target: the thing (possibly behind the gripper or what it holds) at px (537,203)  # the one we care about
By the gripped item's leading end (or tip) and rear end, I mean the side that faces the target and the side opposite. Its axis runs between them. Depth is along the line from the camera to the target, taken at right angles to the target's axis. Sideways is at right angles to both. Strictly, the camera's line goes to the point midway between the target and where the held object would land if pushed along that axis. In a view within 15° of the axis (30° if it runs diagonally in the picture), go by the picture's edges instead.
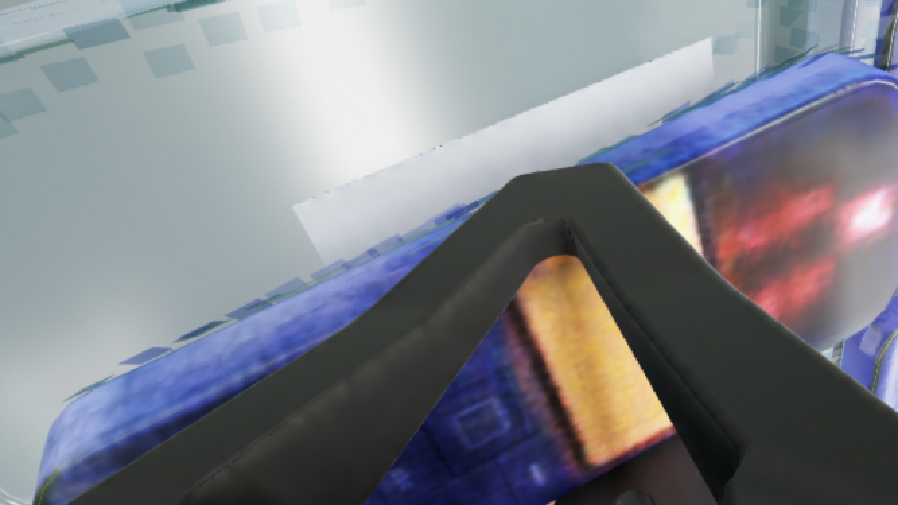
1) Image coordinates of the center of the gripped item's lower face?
(568, 296)

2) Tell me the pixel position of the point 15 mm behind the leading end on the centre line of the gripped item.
(609, 352)

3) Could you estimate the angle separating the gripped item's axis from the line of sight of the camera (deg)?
43°

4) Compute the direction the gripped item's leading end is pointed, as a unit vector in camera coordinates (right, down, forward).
[-0.40, -0.50, 0.77]

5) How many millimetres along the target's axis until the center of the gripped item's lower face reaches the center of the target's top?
17.1 mm

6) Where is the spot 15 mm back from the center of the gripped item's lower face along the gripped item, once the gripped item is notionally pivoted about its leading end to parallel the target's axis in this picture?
(609, 357)

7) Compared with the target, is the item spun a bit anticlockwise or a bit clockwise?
anticlockwise

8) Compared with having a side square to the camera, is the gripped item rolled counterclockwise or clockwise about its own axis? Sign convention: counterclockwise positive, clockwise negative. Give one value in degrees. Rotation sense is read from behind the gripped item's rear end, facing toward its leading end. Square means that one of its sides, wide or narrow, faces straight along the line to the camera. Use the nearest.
-13

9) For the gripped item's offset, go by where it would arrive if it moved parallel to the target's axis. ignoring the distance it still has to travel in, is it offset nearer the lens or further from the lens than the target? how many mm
further from the lens, 5.6 mm

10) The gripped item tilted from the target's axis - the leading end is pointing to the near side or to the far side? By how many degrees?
far side, 4°

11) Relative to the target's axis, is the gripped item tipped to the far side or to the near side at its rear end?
near side

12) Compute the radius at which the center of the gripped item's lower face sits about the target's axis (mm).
7.2 mm
